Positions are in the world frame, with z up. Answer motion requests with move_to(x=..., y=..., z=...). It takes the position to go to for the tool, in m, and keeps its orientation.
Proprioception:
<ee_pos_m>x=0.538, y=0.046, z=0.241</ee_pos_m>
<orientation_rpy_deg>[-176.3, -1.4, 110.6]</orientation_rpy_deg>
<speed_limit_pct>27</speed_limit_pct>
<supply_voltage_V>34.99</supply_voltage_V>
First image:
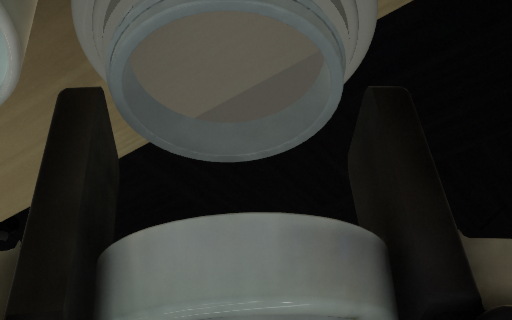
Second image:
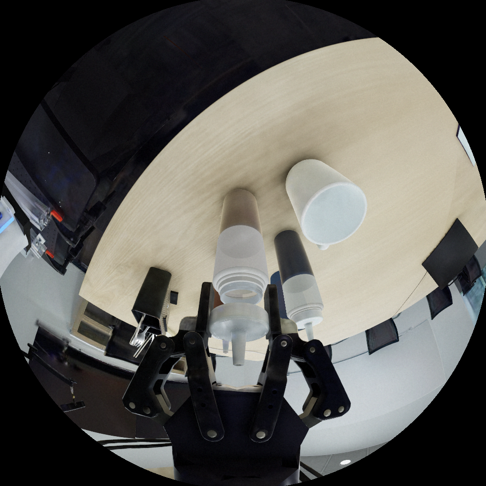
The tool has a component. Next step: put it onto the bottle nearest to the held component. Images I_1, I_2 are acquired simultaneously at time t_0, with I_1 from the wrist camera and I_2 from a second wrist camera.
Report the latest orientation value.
[-176.3, -1.4, 110.6]
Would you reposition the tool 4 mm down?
move_to(x=0.538, y=0.046, z=0.237)
